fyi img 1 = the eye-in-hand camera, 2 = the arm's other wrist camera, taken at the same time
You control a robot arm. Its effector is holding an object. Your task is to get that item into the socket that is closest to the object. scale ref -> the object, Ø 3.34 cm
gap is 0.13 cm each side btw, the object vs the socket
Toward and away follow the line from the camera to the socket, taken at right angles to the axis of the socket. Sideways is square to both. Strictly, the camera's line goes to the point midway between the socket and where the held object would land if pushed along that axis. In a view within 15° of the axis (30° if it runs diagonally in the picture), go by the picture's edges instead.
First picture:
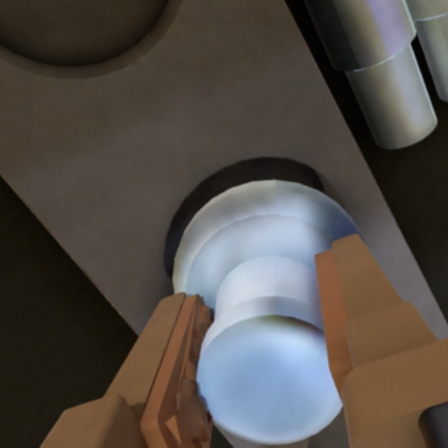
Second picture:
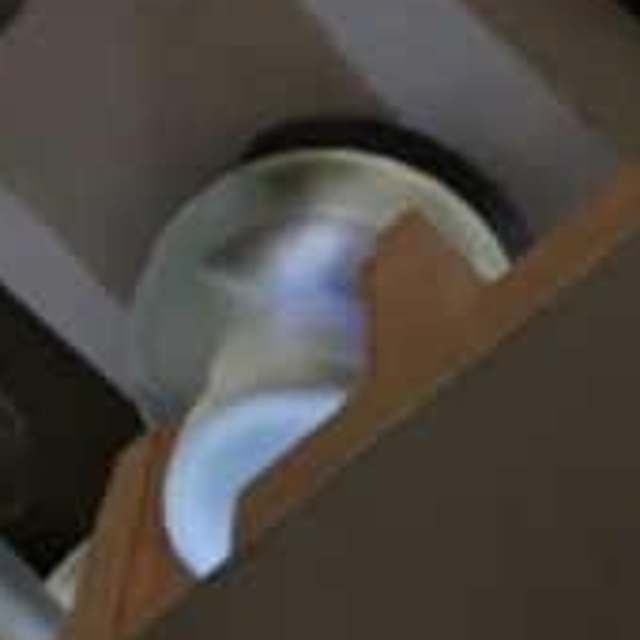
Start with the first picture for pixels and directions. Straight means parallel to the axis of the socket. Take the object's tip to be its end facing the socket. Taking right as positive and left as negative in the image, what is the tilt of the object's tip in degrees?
14°
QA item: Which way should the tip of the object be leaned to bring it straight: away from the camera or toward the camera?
The tip should be leaned 12° toward the camera.
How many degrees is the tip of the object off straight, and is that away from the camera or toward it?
12°, away from the camera
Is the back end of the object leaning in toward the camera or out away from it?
toward
